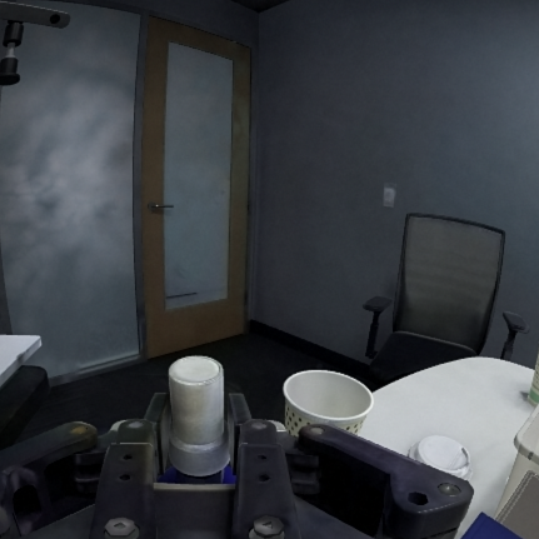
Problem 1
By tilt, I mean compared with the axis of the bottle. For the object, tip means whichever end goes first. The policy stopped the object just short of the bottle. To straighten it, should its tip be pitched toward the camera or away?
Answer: Its tip should be pitched toward the camera.

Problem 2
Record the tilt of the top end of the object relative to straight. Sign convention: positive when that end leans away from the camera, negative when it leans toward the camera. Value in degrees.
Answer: -5.1°

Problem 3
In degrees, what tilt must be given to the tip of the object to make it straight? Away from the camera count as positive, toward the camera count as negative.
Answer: -5.1°
